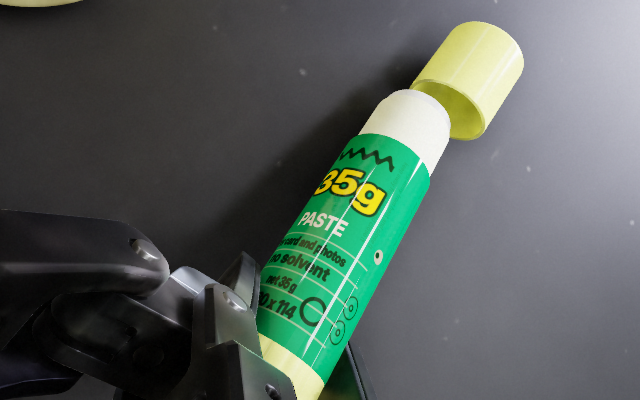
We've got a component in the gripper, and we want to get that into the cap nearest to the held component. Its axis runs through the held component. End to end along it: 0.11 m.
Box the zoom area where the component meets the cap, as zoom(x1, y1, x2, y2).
zoom(220, 0, 610, 390)
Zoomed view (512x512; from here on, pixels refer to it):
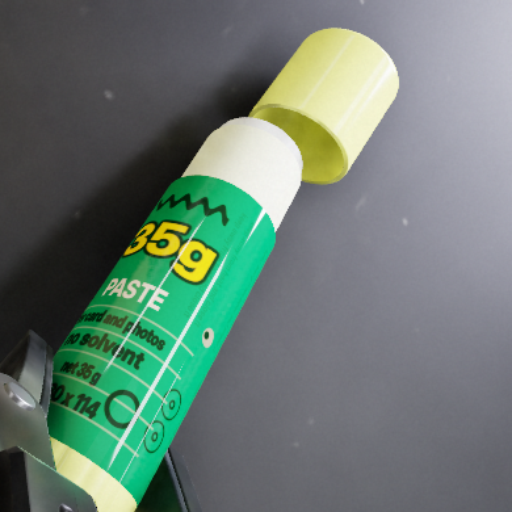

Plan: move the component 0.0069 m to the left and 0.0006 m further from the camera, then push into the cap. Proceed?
No. That move goes the wrong way. Tilt the component's back end 3.8° to the left and 12.3° further from the camera, pivoting on its leading end. Shift the component 0.0069 m to the right and 0.0006 m further from the camera. Then slide it straight in.

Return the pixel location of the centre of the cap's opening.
[295, 146]

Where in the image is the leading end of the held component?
[258, 154]

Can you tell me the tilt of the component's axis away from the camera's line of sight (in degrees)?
47.2

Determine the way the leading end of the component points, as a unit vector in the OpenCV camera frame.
[0.48, -0.73, 0.48]

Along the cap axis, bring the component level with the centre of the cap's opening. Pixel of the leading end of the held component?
[274, 130]

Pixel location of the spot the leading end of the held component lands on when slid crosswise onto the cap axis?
[279, 169]
